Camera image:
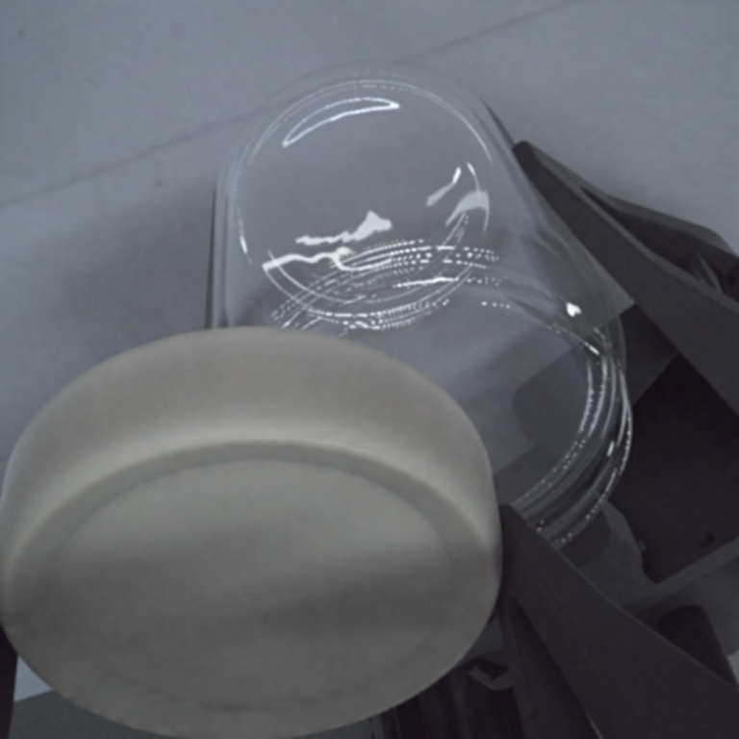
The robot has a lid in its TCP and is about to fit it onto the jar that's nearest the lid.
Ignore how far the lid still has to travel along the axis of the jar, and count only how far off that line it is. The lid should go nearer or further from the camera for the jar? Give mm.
Nearer, 2.1 mm.
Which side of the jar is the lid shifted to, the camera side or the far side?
The far side, 2.1 mm.
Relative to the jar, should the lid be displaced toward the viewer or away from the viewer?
Toward the viewer
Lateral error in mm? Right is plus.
-32.6 mm
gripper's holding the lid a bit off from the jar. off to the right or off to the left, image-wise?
to the left
